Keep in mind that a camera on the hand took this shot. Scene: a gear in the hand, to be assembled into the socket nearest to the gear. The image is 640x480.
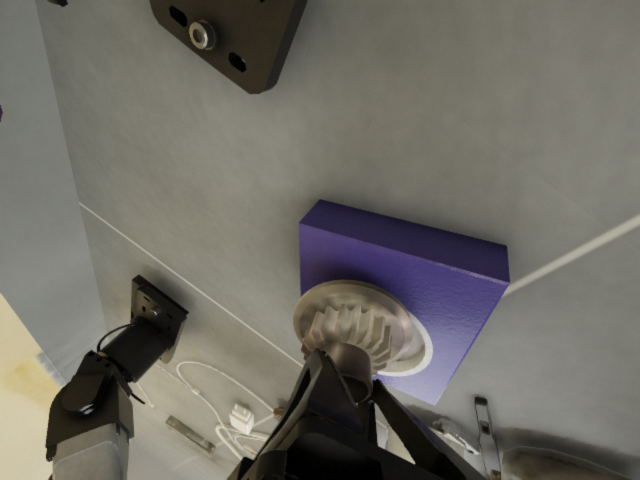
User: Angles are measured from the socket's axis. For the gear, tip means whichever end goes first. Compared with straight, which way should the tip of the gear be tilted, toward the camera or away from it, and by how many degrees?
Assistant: Toward the camera, 6°
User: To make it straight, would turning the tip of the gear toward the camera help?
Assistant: Yes
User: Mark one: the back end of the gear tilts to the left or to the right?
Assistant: right
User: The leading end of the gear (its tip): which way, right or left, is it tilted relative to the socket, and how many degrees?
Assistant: Left, 12°
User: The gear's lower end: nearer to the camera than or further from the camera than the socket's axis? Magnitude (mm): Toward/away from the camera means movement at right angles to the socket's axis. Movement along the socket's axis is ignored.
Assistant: nearer, 23.3 mm
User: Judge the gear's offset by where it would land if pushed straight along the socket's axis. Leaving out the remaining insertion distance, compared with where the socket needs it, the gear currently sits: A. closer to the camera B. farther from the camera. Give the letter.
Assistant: A
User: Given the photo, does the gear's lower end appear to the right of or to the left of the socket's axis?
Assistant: left
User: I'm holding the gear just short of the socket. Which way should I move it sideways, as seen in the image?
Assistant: Right.
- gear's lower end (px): (351, 324)
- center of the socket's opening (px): (369, 336)
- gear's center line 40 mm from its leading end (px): (344, 379)
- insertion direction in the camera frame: [0.41, -0.56, 0.72]
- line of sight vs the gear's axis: 49°
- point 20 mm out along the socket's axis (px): (361, 359)
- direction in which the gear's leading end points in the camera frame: [0.19, -0.54, 0.82]
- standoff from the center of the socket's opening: 13.2 mm
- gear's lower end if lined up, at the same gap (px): (364, 351)
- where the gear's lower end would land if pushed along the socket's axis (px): (357, 310)
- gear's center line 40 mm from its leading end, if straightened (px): (328, 377)
